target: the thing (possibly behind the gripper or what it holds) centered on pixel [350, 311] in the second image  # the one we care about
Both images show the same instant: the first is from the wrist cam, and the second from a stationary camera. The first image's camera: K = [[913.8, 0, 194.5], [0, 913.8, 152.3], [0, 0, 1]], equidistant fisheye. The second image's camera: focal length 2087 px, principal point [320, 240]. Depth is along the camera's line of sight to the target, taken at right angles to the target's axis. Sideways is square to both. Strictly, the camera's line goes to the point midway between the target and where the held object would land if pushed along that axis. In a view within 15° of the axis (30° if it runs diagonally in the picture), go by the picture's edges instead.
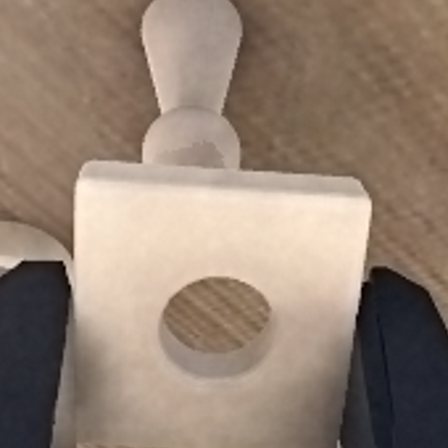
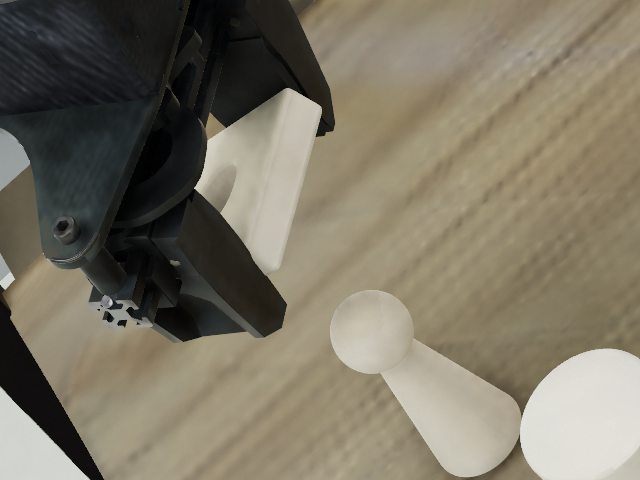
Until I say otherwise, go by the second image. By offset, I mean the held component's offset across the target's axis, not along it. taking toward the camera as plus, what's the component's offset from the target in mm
-6.1 mm
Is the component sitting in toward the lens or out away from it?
out
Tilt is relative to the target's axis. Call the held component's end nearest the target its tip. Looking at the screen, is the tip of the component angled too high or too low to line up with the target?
Too high
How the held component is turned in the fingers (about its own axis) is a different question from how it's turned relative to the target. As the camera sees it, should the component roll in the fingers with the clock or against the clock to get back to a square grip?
against the clock
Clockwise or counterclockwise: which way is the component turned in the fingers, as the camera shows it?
clockwise
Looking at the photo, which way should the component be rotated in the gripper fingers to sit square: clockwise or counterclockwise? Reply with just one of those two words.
counterclockwise
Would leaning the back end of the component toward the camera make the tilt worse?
No
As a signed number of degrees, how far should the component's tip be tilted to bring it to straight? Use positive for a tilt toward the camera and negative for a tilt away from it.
-16°
